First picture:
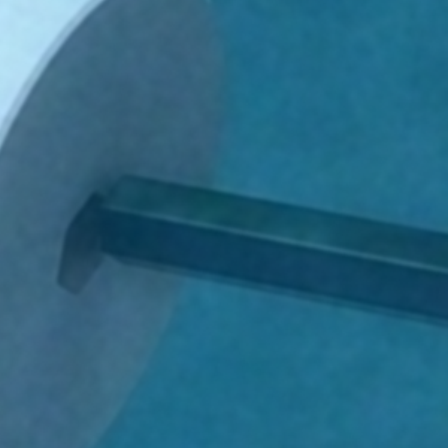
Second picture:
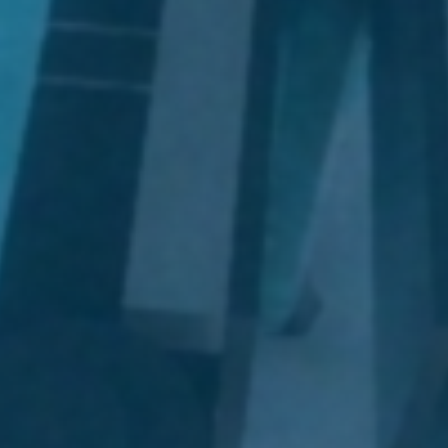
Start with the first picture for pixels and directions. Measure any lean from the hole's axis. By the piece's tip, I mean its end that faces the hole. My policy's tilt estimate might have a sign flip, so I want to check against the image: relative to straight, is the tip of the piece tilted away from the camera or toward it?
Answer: The tip is tilted away from the camera.
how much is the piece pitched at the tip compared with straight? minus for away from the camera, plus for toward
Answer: -10°
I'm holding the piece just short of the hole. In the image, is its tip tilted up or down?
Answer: Down
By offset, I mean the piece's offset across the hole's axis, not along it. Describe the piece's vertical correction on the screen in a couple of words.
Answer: Move it down
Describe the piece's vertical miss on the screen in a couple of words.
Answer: Too far up
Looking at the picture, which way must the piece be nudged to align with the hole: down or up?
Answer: Down
